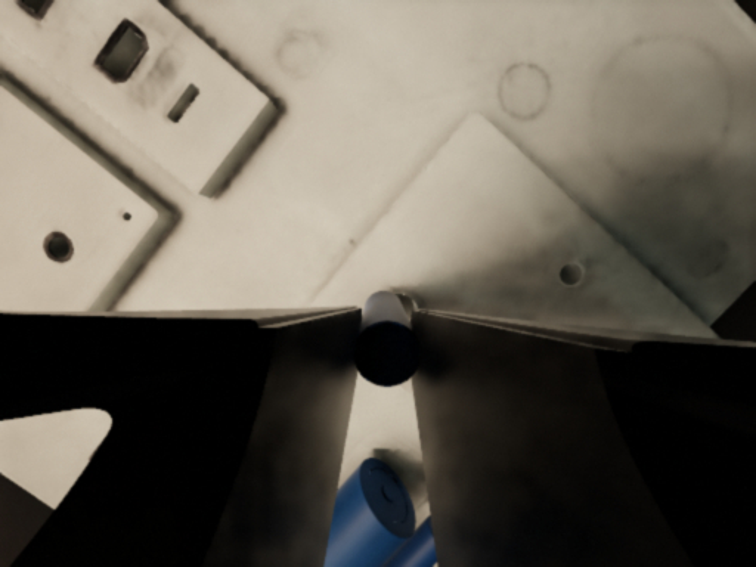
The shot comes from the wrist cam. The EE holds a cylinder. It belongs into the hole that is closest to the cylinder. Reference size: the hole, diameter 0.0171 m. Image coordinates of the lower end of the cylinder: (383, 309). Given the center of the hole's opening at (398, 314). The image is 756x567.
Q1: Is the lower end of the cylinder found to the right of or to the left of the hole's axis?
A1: Left
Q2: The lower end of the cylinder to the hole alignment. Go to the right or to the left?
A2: Right
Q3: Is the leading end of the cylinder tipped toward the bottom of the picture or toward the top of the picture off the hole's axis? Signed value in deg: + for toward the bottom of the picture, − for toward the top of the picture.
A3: -0.7
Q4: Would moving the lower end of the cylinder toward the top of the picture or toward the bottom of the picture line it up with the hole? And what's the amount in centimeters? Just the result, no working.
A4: 0.24 cm down
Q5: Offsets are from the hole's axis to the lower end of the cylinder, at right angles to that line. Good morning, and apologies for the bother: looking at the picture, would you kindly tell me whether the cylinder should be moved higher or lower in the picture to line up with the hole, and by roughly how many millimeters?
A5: Lower, by 2.4 mm
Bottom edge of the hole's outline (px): (397, 334)
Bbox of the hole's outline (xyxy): [377, 294, 418, 334]
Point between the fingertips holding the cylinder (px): (383, 320)
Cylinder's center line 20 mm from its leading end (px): (384, 321)
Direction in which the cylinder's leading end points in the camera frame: [0.00, -0.11, 0.99]
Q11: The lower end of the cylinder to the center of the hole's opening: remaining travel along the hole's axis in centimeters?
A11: Hard to tell when looking along the axis: roughly 0.00 to 0.80 cm. A look from the side would settle it.
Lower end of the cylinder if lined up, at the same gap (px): (398, 314)
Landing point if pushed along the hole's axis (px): (383, 308)
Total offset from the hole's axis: 0.67 cm
